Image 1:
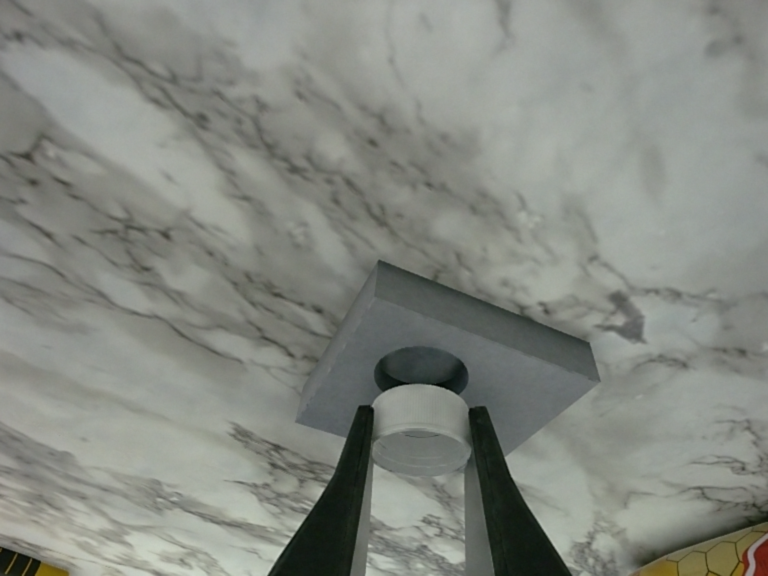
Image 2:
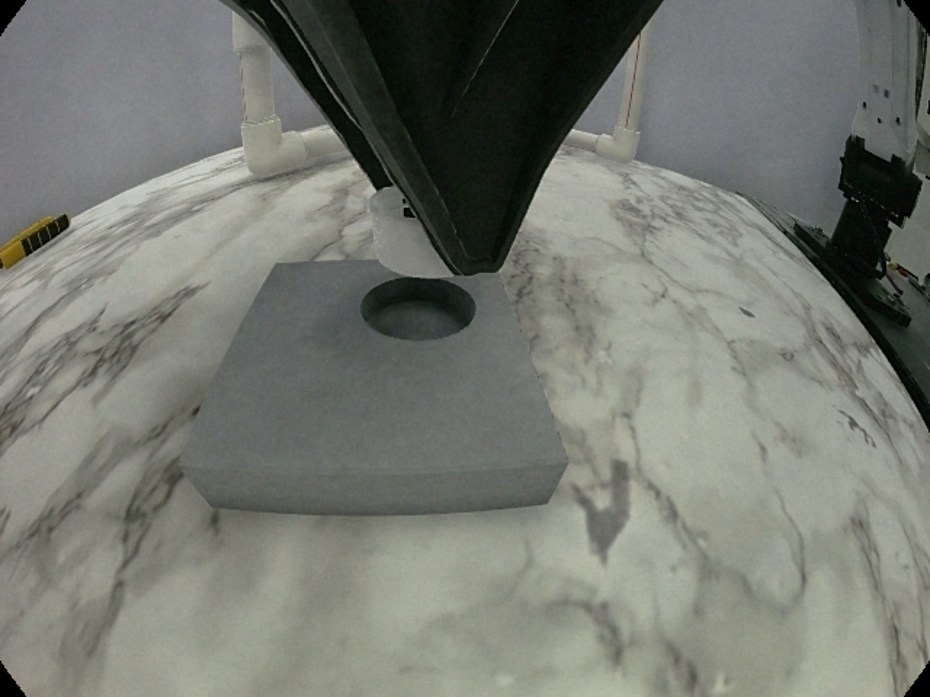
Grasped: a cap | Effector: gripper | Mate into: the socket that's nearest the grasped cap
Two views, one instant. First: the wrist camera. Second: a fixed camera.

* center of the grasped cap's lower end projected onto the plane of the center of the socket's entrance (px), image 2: [431, 300]
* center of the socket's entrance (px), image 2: [418, 304]
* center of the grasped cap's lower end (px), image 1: [419, 409]
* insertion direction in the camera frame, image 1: [0.07, -0.68, 0.73]
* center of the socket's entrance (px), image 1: [420, 377]
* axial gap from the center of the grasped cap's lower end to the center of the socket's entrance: 1.55 cm
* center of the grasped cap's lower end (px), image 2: [433, 250]

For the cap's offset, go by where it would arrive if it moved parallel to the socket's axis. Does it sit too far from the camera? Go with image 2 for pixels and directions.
Yes.

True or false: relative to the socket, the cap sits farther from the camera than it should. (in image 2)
True
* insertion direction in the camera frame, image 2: [-0.08, 0.77, 0.63]
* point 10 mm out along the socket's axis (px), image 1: [420, 402]
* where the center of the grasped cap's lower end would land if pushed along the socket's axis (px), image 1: [420, 369]

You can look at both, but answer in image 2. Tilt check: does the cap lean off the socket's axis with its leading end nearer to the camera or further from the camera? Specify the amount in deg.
2 degrees further

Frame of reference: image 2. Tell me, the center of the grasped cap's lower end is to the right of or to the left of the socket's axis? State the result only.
right
